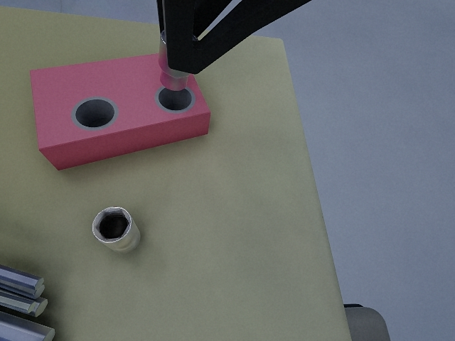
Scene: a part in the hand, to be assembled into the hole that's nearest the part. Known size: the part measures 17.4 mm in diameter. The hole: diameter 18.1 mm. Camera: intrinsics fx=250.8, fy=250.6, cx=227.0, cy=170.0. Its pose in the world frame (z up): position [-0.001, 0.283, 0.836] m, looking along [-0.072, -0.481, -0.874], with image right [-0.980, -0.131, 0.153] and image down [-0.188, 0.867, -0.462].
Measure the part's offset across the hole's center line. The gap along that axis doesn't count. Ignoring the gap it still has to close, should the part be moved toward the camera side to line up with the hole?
Yes
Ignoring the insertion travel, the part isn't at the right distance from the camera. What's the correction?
Bring it closer to the camera.
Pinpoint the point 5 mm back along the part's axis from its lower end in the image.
(174, 73)
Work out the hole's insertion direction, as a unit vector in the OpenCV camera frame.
[-0.15, 0.46, 0.87]
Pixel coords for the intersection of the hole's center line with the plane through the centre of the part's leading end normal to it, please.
(174, 86)
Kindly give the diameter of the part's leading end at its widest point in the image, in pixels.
28 px
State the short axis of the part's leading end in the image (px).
19 px
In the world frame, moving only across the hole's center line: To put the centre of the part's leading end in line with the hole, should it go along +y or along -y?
+y
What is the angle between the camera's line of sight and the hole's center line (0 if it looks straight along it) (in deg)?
43 degrees
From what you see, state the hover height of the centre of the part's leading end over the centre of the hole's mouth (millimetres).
8.3 mm
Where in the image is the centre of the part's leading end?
(173, 80)
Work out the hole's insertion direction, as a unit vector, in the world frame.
[0.00, 0.00, -1.00]
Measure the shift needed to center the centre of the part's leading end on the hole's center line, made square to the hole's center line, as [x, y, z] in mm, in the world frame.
[-1.5, 3.7, 0.0]
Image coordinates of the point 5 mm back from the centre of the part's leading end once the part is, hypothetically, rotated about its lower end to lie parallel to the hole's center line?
(173, 73)
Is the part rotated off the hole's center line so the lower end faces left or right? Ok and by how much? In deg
Left, 9 degrees
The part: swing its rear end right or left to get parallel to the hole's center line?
Left
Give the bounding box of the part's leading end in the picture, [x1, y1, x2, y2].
[159, 71, 186, 91]
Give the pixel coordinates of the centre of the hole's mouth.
(175, 97)
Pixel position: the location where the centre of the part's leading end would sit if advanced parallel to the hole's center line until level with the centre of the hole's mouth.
(174, 92)
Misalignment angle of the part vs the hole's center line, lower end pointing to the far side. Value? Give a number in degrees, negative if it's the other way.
0
